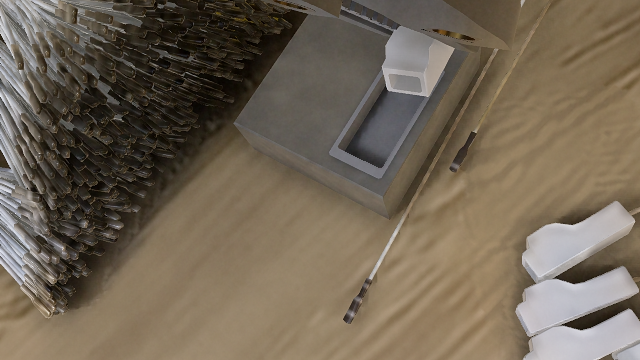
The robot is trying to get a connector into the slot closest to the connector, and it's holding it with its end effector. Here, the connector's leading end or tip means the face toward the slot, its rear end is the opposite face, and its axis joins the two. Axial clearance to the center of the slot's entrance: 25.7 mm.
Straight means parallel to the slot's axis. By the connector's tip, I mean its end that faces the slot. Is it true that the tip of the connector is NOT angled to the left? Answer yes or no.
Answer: yes

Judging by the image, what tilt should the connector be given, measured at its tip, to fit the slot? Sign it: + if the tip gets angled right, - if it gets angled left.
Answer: -2°

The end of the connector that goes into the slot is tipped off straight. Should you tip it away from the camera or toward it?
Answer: away

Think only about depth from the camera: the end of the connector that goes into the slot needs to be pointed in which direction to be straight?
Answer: Away from the camera

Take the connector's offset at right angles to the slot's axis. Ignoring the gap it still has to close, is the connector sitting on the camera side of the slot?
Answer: Yes

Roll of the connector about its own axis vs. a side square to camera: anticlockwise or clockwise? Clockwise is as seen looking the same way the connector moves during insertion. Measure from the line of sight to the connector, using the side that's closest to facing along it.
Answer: Clockwise

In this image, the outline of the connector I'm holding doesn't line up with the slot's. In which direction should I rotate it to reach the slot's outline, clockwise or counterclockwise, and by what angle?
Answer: Clockwise, 8°.

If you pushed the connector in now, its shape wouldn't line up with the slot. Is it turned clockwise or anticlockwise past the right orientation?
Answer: It's turned anticlockwise past it.

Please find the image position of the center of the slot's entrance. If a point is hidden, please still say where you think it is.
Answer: [387, 112]

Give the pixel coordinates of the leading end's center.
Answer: [430, 54]

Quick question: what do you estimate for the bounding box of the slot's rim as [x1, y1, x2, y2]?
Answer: [336, 59, 437, 169]

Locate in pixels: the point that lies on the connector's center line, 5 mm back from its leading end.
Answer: [427, 36]

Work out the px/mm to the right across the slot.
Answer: 3.6

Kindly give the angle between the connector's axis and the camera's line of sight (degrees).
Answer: 52 degrees

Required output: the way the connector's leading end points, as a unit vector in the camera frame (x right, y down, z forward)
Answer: [0.27, 0.62, 0.74]

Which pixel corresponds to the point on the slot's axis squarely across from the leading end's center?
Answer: [375, 59]

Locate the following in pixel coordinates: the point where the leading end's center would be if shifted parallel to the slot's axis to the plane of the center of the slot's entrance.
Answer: [433, 109]

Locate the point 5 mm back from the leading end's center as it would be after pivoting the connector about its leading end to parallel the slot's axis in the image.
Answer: [429, 41]

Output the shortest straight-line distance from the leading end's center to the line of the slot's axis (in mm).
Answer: 12 mm

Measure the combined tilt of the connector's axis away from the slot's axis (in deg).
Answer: 18 degrees
